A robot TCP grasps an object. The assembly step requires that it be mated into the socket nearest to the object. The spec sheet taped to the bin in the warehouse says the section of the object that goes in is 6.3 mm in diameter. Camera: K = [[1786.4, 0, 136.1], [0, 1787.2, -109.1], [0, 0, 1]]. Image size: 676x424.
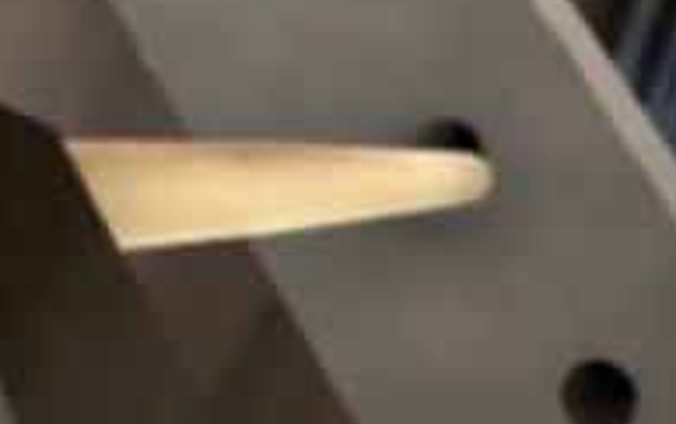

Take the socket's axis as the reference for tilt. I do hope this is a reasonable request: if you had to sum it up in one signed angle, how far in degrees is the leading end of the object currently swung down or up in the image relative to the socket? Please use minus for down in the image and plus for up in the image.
-2°
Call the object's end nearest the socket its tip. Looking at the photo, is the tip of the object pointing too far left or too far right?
It's pointing too far right.
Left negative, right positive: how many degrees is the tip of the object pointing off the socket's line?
8°
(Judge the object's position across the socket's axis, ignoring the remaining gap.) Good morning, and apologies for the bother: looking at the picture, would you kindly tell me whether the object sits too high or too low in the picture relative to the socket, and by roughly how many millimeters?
Too low, by 2.3 mm
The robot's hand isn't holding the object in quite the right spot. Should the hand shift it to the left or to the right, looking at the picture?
It should shift it to the left.
